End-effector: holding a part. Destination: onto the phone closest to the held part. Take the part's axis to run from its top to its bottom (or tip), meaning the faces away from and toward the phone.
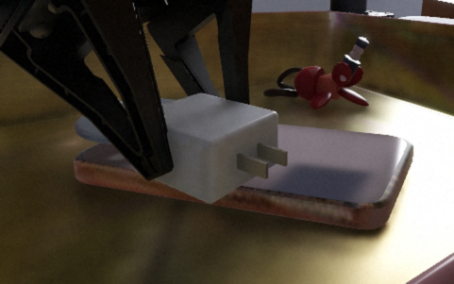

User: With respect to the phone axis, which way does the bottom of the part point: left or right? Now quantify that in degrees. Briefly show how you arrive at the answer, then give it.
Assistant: Bottom at x=206, y=167
20 mm back along its center line: x=204, y=124
If it were straight, that would be at x=204, y=124
The difference has a component of 0.6 px left
At about 2.46 px/mm, that's 0.6 / 2.46 = 0.2 mm
Its top leans asin(0.2 / 20) = 1° that way, so its bottom points right
Answer: 1 degree right

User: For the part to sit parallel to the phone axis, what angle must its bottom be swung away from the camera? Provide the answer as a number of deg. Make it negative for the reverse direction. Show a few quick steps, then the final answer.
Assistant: Bottom at x=206, y=167
20 mm back along its center line: x=204, y=124
If it were straight, that would be at x=204, y=124
The difference has a component of 0.1 px toward the camera
At about 0.87 px/mm, that's 0.1 / 0.87 = 0.1 mm
Its top leans asin(0.1 / 20) = 0° that way
Answer: 0

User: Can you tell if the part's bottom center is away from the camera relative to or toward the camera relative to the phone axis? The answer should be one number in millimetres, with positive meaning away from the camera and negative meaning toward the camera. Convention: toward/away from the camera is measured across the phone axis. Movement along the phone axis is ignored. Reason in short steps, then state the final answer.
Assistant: Bottom at x=206, y=167, phone at x=254, y=147
Gap along the axis ≈ 2.1 mm
Pushed straight on, it lands at x=206, y=171
Its miss has a component of 22.0 px toward the camera
Scale that way ≈ 0.95 px/mm
Offset = 22.0 / 0.95 = 23.2 mm
Answer: -23.2

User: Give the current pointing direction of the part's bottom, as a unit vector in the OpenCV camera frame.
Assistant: [-0.02, 0.95, 0.30]

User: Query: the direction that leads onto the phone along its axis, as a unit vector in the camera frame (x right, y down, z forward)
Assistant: [-0.03, 0.96, 0.29]
